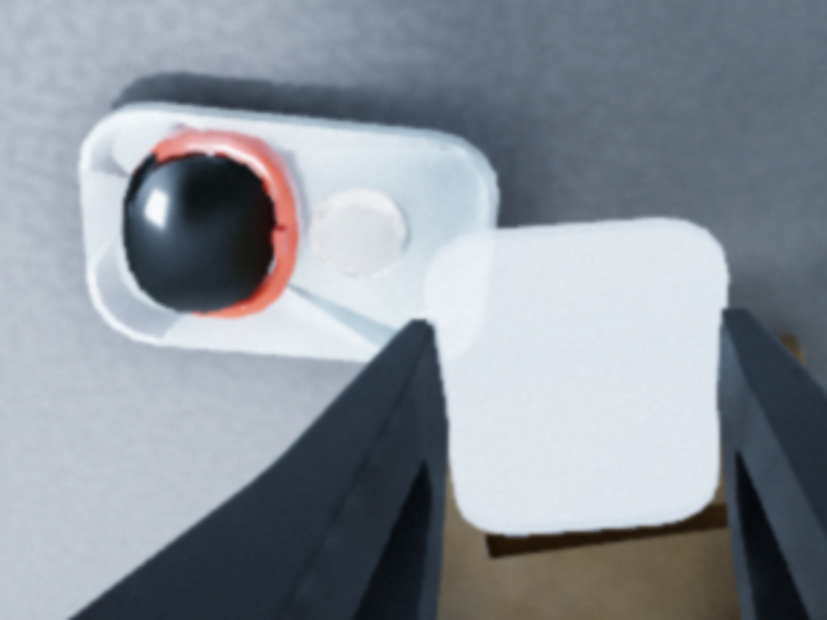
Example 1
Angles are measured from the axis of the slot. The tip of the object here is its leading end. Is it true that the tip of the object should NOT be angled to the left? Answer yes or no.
yes
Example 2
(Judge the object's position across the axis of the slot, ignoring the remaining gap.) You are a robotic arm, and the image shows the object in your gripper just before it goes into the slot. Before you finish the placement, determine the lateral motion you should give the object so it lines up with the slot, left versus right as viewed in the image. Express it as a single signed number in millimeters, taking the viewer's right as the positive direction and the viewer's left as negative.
+3.3 mm
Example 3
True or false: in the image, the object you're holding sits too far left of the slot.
True
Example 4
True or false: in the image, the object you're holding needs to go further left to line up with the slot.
False
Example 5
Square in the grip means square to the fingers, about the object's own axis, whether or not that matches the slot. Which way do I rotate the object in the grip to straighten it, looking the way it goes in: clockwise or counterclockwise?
clockwise
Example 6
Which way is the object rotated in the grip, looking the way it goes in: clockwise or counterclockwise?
counterclockwise
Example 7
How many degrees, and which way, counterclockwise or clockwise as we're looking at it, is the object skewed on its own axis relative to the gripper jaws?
3 degrees counterclockwise
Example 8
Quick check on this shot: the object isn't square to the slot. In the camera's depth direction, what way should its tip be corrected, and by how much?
Toward the camera, 8°
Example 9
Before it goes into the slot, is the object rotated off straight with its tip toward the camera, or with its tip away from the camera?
It's rotated with its tip away from the camera.
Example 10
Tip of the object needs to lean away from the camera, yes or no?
No
